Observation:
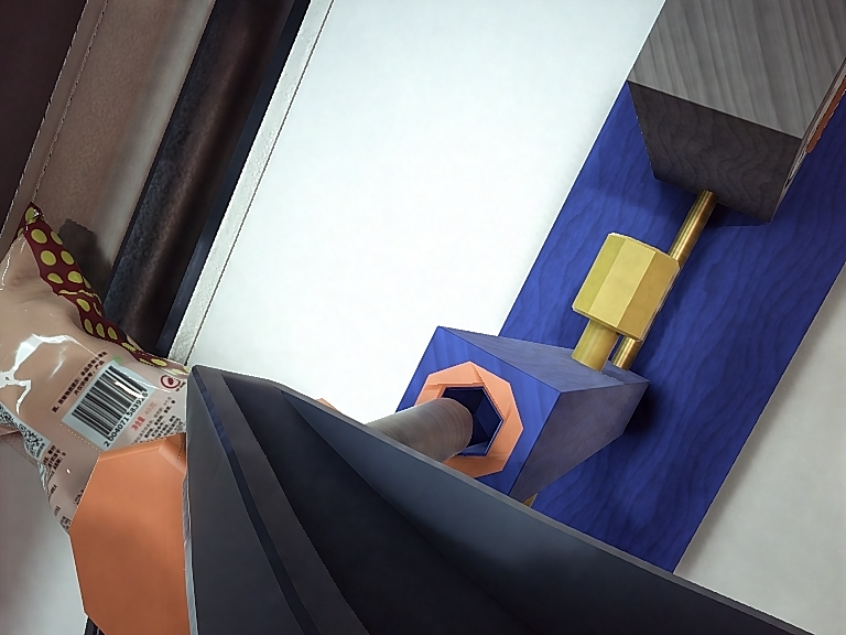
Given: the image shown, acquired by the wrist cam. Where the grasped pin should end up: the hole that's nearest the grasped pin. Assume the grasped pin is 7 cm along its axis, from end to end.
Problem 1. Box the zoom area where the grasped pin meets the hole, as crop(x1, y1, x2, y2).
crop(370, 370, 540, 540)
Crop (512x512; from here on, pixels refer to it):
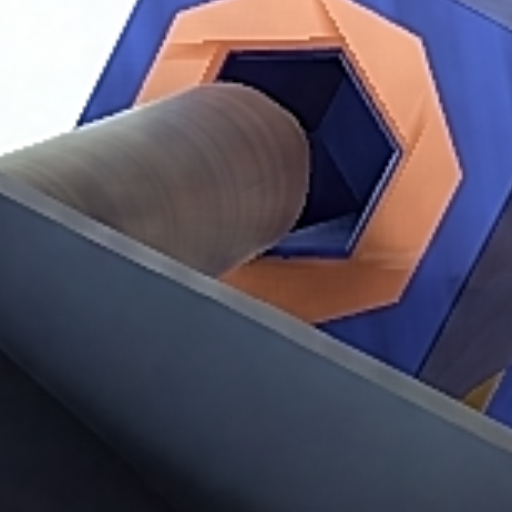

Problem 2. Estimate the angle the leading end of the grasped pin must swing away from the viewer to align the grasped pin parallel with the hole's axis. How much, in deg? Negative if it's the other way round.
3.6

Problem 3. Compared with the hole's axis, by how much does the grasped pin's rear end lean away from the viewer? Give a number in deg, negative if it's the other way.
3.6

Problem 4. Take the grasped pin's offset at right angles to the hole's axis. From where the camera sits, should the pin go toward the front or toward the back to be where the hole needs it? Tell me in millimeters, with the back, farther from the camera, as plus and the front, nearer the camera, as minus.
-1 mm

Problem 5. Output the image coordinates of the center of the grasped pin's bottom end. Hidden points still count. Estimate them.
(259, 154)

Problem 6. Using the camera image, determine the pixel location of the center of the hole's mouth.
(285, 152)

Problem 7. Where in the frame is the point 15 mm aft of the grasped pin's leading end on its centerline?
(151, 203)

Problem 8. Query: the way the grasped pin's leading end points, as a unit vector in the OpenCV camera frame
[0.42, -0.03, 0.91]

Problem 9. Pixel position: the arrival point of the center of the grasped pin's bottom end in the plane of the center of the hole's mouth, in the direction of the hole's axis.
(272, 152)
